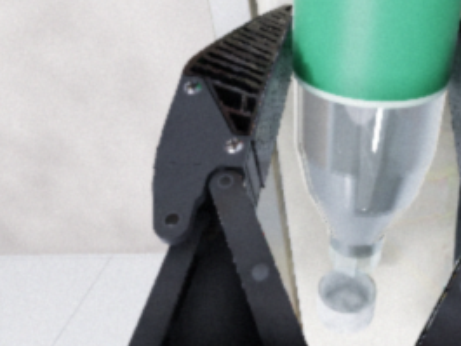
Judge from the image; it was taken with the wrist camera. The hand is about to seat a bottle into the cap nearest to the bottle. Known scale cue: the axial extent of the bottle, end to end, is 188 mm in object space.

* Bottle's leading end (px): [354, 257]
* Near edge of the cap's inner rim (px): [345, 310]
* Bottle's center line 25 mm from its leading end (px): [358, 215]
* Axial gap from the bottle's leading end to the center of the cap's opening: 20.3 mm
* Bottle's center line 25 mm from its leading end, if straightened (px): [358, 215]
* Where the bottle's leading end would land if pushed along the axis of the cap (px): [351, 288]
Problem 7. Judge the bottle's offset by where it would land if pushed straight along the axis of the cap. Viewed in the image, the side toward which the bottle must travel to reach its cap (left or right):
Left
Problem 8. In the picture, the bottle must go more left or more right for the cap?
More left
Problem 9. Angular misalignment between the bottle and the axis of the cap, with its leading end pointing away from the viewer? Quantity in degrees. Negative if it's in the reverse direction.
0
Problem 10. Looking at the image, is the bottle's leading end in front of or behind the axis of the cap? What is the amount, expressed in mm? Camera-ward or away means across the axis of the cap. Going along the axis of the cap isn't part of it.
Behind, 0.2 mm
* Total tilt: 0 deg
